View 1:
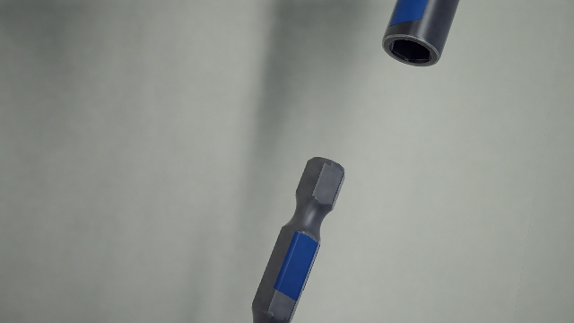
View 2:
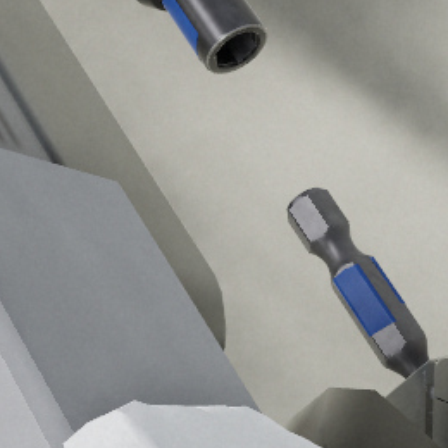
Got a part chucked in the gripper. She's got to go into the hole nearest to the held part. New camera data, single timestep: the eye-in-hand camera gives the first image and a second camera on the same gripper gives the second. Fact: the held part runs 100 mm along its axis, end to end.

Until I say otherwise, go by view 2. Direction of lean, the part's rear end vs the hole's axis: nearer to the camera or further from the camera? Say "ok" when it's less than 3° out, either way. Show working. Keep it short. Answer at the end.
Leading end at [303, 199]
20 mm back along its center line: [381, 316]
If it were straight, that would be at [381, 315]
The difference has a component of 0.7 px further from the camera
At about 2.27 px/mm, that's 0.7 / 2.27 = 0.3 mm
Its rear end leans asin(0.3 / 20) = 1° that way, so its leading end points nearer to the camera
Final answer: ok

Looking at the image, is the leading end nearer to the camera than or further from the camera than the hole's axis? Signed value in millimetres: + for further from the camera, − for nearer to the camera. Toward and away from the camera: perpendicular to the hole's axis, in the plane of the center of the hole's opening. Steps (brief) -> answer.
View 2: leading end at [303, 199], hole at [237, 50]
View 1: leading end at [328, 163], hole at [410, 51]
Let g be the gap along the axis, d the offset away from view 2's camera, and s the offset to the right in view 2
s ≈ -4.1 mm
In view 2 it looks 22.2 mm out along the axis: 0.87 g + 0.5 d + 0.01 s = 22.2
In view 1 it looks -6.4 mm across the axis (right is positive): -0.64 d + 0.77 s = -6.4
Solving: g = 22.7 mm, d = 5.1 mm
Final answer: 5.1

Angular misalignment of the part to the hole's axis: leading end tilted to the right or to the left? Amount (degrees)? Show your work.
Leading end at [303, 199]
20 mm back along its center line: [381, 316]
If it were straight, that would be at [381, 315]
The difference has a component of 0.1 px to the left
At about 7.61 px/mm, that's 0.1 / 7.61 = 0.0 mm
Its rear end leans asin(0.0 / 20) = 0° that way
Final answer: 0°
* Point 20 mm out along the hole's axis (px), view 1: [372, 158]
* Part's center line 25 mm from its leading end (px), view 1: [273, 309]
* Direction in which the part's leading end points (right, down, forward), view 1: [0.36, -0.91, 0.22]
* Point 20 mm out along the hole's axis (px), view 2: [309, 155]
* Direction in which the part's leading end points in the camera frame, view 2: [-0.53, -0.73, 0.43]
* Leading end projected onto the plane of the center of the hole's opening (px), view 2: [223, 80]
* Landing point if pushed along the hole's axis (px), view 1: [373, 43]
